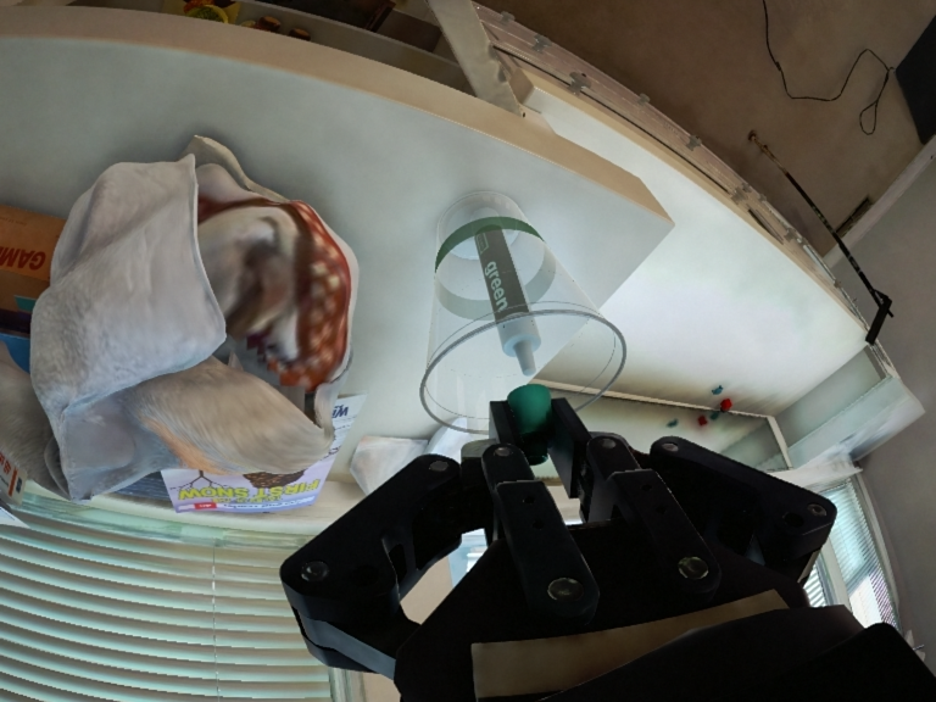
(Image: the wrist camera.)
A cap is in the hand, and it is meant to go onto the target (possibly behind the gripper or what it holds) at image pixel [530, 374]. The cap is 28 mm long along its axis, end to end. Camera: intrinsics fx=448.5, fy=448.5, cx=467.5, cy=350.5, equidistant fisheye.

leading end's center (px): [528, 395]
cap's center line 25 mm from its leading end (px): [533, 454]
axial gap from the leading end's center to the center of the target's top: 14.7 mm
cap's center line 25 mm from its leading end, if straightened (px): [543, 453]
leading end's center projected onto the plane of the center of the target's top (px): [519, 364]

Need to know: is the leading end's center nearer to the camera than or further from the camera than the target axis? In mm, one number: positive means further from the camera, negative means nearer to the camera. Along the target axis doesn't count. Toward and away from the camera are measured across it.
-10.1

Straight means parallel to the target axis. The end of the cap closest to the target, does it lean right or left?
It leans right.
